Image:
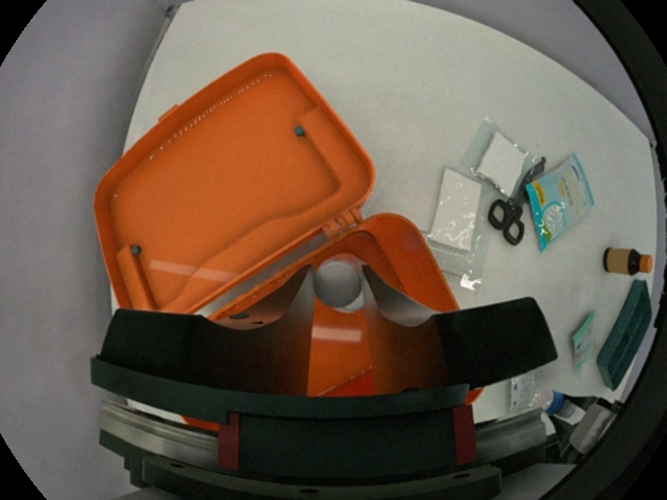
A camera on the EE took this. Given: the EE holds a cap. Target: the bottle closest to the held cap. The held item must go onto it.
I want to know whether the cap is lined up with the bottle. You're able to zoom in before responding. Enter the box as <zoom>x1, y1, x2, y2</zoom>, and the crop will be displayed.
<zoom>300, 230, 410, 340</zoom>
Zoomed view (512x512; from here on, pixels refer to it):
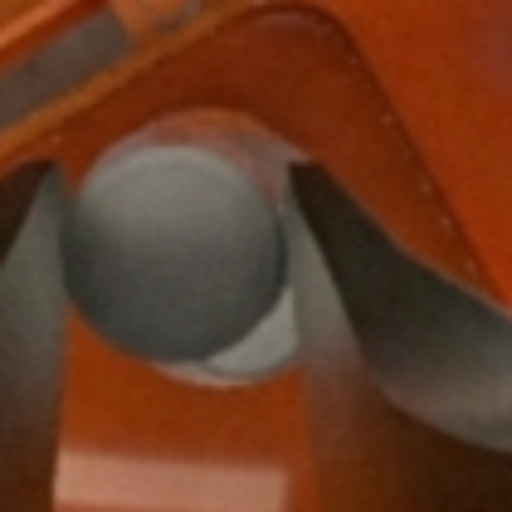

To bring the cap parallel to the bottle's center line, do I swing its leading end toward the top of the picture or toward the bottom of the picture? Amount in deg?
Down, 1 degree

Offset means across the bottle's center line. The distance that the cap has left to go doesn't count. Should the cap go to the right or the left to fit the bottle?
It should go to the right.

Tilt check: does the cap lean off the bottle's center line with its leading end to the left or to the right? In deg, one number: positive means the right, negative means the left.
4

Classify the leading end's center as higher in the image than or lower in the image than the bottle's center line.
Higher
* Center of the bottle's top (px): (244, 306)
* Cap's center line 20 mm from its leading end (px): (171, 257)
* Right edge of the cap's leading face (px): (280, 229)
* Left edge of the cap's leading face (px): (72, 228)
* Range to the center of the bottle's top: 17.5 cm
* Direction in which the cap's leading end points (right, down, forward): [0.05, -0.06, 1.00]
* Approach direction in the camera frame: [-0.02, -0.05, 1.00]
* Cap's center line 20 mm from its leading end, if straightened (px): (181, 255)
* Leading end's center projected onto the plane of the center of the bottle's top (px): (174, 221)
